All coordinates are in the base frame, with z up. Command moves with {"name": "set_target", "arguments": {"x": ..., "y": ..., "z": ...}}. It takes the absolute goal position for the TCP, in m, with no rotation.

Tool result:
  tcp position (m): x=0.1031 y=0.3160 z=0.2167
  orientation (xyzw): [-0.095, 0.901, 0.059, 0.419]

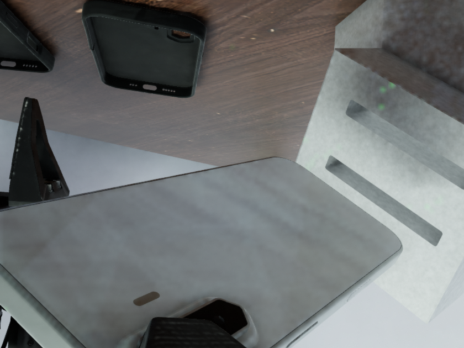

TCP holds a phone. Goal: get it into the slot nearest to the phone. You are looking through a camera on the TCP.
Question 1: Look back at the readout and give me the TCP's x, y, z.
x=0.1031 y=0.3160 z=0.2167
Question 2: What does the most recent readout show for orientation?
[-0.095, 0.901, 0.059, 0.419]
